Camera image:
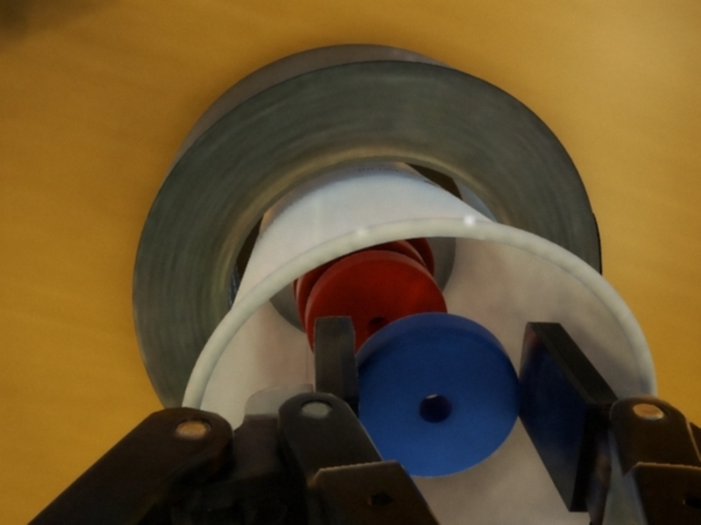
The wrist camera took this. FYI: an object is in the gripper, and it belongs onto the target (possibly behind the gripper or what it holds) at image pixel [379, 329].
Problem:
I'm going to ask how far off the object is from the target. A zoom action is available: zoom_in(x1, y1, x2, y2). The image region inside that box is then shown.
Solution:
zoom_in(240, 190, 560, 510)
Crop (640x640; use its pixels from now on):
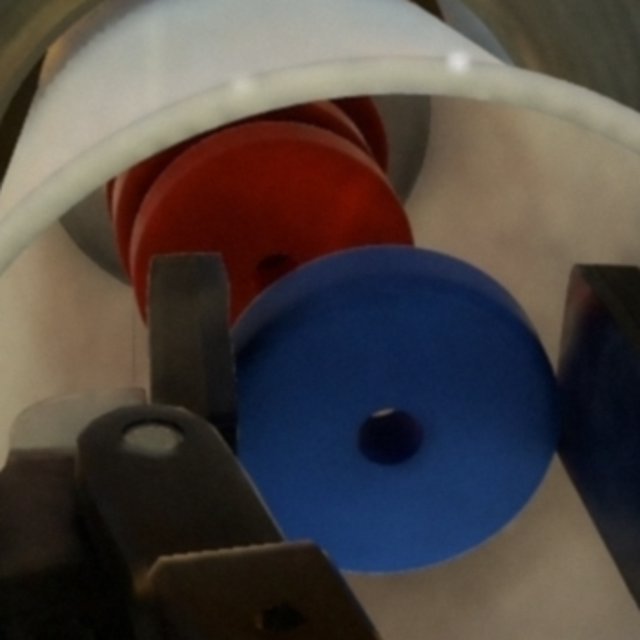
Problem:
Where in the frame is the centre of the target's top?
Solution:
[278, 278]
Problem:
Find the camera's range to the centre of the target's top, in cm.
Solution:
20.6 cm
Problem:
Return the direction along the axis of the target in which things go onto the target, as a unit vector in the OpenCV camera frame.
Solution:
[-0.12, -0.36, 0.92]
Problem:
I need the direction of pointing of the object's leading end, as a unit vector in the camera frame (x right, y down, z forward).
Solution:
[-0.05, -0.39, 0.92]
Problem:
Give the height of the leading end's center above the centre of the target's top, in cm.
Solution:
3.14 cm
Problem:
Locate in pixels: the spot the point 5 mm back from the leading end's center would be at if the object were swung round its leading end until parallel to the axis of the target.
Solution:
[386, 411]
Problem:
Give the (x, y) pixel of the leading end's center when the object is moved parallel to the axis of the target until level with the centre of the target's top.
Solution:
[325, 265]
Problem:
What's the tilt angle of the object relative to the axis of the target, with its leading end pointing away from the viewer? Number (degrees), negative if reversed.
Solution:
0
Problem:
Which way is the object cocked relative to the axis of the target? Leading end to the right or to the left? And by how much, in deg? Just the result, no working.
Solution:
right, 4°
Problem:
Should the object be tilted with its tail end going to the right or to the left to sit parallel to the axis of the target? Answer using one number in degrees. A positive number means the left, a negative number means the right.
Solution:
-4
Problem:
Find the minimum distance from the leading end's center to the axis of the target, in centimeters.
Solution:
0.63 cm
